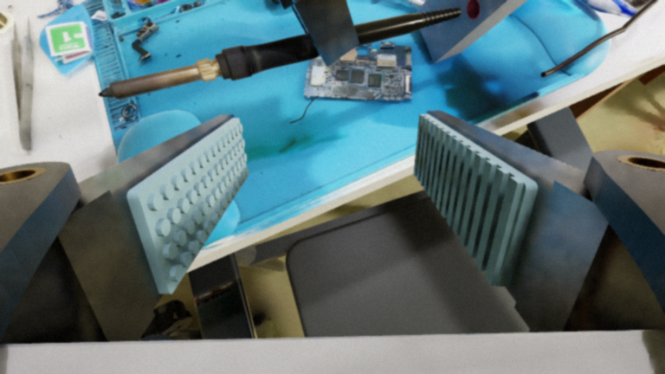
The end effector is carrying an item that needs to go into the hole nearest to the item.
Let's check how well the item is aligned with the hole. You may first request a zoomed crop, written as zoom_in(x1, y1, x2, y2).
zoom_in(400, 0, 500, 100)
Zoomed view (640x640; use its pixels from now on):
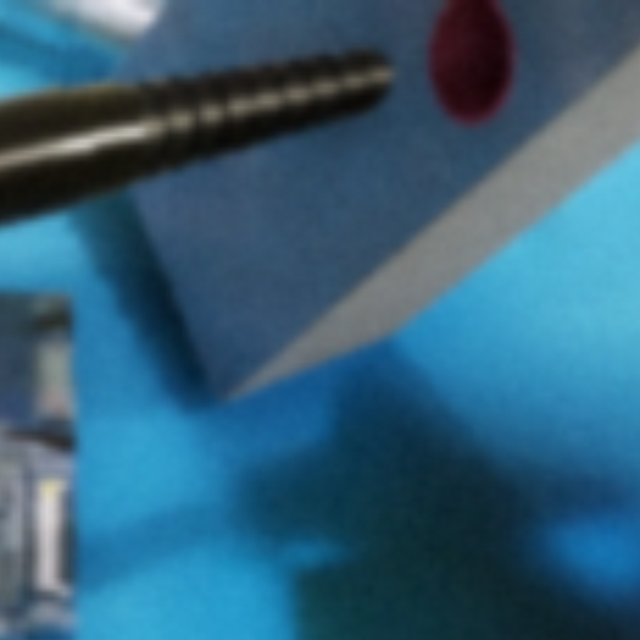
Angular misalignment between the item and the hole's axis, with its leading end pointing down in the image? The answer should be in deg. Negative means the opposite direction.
6
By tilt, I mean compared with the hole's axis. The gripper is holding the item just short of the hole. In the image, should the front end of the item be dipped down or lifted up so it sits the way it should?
up
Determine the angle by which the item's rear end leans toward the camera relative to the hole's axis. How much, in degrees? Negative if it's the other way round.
6
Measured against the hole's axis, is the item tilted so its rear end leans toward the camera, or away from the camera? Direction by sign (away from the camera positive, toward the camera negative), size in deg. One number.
-6
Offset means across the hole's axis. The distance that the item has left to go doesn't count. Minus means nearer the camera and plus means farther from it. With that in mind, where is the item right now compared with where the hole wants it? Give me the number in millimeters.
+6.9 mm
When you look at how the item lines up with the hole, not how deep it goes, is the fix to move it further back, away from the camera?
No
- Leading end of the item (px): (376, 78)
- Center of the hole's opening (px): (470, 59)
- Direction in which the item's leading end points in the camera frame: [0.90, -0.34, 0.28]
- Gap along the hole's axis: 6.4 mm
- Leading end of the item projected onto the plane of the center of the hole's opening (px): (424, 59)
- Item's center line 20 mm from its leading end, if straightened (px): (221, 136)
